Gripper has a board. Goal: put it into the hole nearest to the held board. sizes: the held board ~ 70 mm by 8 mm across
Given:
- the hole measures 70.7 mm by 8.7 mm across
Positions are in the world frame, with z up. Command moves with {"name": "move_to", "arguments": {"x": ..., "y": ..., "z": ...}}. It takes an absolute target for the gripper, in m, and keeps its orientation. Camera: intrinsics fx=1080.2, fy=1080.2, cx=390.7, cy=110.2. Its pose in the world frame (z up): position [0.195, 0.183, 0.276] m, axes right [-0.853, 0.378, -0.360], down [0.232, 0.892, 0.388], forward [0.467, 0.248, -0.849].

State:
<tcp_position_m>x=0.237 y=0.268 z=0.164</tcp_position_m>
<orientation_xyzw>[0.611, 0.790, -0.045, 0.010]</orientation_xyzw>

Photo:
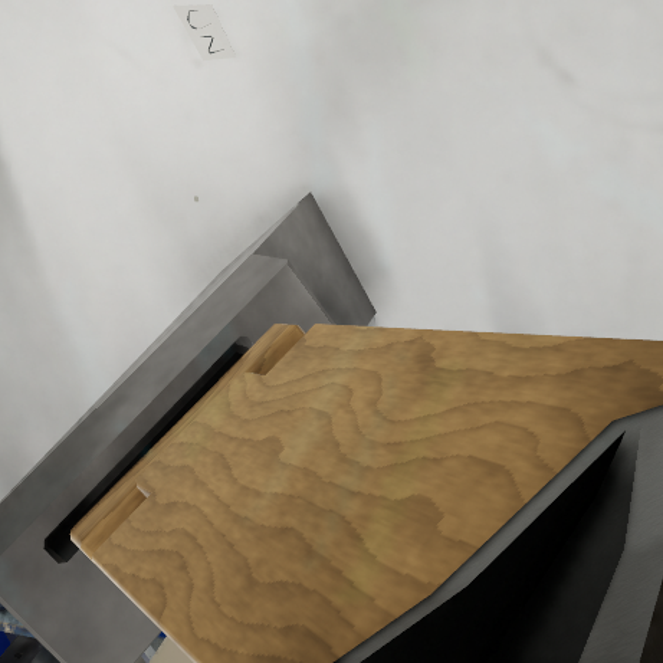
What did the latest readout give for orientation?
[0.611, 0.790, -0.045, 0.010]
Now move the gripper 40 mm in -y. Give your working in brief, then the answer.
Now at x=0.237 y=0.268 z=0.164
Move by x=0.000 y=-0.040 z=0.000
x: 0.237 + 0.000 = 0.237
y: 0.268 - 0.040 = 0.228
z: 0.164 + 0.000 = 0.164
Answer: {"name": "move_to", "arguments": {"x": 0.237, "y": 0.228, "z": 0.164}}
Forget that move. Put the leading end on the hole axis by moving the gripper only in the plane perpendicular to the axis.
{"name": "move_to", "arguments": {"x": 0.239, "y": 0.273, "z": 0.167}}
